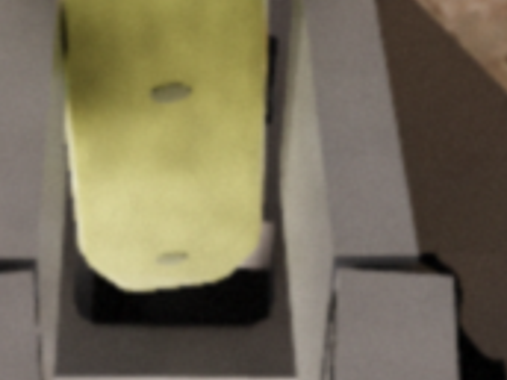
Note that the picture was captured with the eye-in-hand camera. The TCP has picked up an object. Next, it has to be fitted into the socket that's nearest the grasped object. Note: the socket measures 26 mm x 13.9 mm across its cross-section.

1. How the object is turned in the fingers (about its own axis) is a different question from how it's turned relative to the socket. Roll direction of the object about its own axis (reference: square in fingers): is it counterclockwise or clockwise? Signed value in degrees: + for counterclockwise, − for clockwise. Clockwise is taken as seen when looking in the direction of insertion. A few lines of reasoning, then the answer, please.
Across its leading end, its midline runs from (117,264) to (226,250)
Square in the fingers, that would run from (116,258) to (226,256)
So it's rolled about 6° counterclockwise
So: 6
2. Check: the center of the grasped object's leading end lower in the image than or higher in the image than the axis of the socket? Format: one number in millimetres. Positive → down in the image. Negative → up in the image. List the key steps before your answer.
Leading end at (172,257), socket at (175,273)
Gap along the axis ≈ 10.7 mm
Pushed straight in, it lands at (173,274)
Its miss has a component of 1.2 px down in the image
Scale that way ≈ 7.63 px/mm
Offset = 1.2 / 7.63 = 0.2 mm
So: 0.2
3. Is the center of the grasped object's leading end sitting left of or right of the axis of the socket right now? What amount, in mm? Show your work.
Leading end at (172,257), socket at (175,273)
Gap along the axis ≈ 10.7 mm
Pushed straight in, it lands at (173,274)
Its miss has a component of 1.8 px left
Scale that way ≈ 7.67 px/mm
Offset = 1.8 / 7.67 = 0.2 mm
So: Left, 0.2 mm
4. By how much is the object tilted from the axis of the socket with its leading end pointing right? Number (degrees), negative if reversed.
-1
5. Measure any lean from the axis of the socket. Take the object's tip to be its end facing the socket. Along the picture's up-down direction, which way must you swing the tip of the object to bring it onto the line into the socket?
Upward
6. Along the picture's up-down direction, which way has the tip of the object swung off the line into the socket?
Downward
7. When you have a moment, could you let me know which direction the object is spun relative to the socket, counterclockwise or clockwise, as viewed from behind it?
Counterclockwise
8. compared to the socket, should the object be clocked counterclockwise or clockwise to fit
clockwise
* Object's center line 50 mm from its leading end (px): (168,88)
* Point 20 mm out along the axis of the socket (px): (172,239)
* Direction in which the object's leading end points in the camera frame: [-0.08, 0.50, 0.86]
